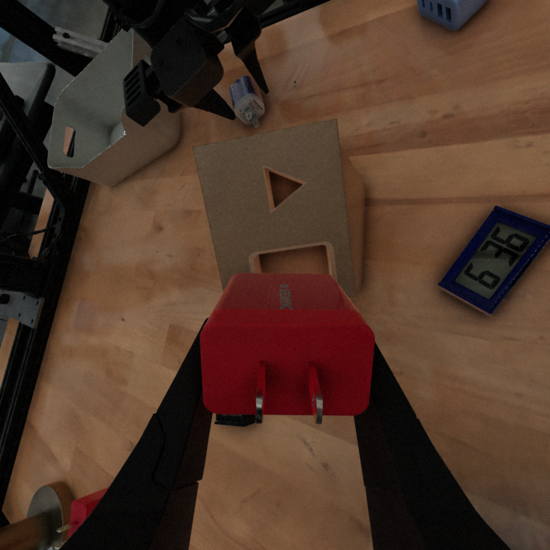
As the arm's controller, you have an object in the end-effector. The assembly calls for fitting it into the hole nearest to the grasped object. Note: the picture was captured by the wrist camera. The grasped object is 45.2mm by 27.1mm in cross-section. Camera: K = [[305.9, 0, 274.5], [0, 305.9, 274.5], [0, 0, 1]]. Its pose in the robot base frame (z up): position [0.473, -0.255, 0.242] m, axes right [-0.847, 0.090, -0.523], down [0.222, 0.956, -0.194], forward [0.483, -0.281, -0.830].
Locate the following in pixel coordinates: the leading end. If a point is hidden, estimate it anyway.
(282, 302)
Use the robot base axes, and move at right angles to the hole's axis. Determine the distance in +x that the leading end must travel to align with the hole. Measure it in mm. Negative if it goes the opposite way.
-3.0
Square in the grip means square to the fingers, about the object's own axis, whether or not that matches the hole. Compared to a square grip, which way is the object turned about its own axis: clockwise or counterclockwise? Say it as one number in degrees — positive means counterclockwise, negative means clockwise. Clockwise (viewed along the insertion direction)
0.6
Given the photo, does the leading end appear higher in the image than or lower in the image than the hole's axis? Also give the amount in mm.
higher, 0.2 mm
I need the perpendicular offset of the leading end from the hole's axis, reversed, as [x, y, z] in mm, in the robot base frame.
[-3.0, 0.6, -1.7]
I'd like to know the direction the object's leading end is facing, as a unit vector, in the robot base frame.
[0.41, -0.50, -0.76]
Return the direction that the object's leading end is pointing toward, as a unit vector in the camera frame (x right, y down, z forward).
[0.00, -0.24, 0.97]
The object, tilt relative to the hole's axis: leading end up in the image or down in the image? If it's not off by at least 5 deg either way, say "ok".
ok
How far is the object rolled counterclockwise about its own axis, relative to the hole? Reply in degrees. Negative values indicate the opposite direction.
-9.9
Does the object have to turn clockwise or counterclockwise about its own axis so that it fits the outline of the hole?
counterclockwise
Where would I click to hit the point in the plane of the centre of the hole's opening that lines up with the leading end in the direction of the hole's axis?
(287, 271)
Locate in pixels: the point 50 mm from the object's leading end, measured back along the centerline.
(286, 361)
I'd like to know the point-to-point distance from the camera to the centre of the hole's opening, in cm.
18.9 cm
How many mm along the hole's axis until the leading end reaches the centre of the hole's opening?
Unclear from nearly end-on: roughly 45 to 65 mm. A look from the side would help.
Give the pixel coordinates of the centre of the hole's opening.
(293, 272)
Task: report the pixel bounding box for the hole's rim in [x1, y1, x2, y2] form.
[252, 243, 333, 298]
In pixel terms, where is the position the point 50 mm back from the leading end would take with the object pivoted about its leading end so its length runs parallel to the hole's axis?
(273, 362)
